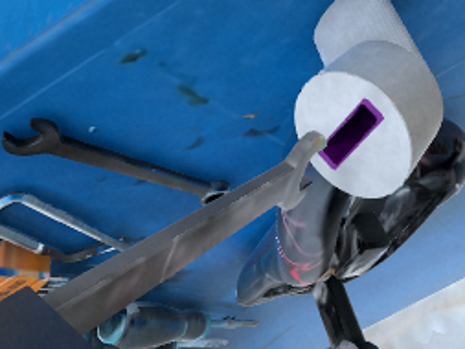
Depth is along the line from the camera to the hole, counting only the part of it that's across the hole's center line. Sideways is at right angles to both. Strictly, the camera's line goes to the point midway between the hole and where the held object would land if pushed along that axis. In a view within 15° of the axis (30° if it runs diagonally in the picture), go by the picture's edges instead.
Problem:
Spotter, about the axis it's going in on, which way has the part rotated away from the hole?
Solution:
Counterclockwise
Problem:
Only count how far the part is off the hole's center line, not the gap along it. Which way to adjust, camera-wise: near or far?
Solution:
Near.
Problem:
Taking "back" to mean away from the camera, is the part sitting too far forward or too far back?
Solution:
too far back
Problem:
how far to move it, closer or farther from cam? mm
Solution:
closer, 5.9 mm
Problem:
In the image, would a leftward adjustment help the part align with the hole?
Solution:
No
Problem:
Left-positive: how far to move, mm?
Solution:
-2.5 mm
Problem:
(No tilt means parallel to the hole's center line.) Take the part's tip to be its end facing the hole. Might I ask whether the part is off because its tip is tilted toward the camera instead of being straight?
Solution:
No
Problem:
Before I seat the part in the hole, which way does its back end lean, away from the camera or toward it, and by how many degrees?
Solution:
Toward the camera, by 16.3 degrees.
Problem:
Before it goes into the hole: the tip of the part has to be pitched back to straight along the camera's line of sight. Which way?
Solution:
Toward the lens
